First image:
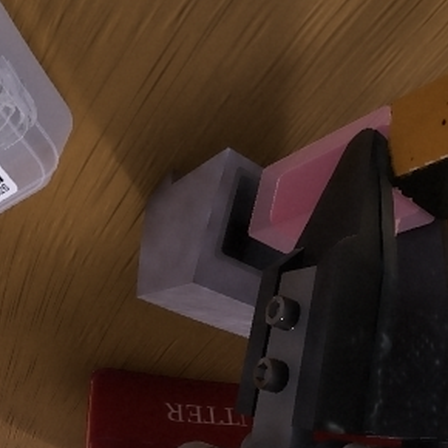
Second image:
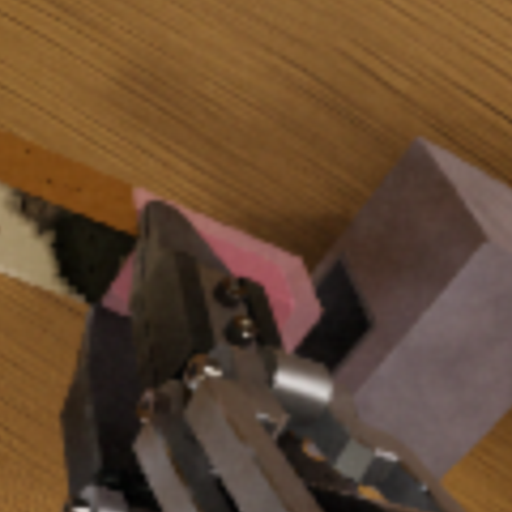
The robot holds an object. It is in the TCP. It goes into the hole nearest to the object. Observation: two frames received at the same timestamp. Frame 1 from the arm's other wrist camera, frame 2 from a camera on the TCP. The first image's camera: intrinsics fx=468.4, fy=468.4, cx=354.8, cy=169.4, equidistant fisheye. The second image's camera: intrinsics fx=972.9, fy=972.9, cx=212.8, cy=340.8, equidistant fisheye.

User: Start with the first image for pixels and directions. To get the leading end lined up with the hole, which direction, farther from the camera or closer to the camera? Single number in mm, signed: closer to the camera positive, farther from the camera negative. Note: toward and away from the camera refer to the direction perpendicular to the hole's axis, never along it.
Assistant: -0.1
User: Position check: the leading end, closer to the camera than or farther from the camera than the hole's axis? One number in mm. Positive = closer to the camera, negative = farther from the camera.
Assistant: 0.1
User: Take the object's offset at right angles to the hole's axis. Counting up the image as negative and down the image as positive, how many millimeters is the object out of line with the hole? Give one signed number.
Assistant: -1.6 mm
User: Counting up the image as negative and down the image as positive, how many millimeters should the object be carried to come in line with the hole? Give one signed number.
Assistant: +1.6 mm
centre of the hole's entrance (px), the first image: (264, 228)
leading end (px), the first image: (281, 215)
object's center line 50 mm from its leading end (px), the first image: (431, 155)
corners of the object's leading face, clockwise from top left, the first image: (261, 168), (313, 198), (302, 263), (245, 235)
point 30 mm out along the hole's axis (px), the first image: (335, 201)
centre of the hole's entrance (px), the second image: (325, 327)
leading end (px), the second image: (289, 315)
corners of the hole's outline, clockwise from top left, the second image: (340, 258), (371, 325), (309, 399), (284, 328)
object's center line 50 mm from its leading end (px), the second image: (97, 238)
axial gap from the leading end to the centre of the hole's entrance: 9.4 mm
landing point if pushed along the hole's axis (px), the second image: (321, 327)
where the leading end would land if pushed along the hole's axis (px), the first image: (262, 223)
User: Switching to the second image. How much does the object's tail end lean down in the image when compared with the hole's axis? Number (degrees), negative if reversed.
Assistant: -1
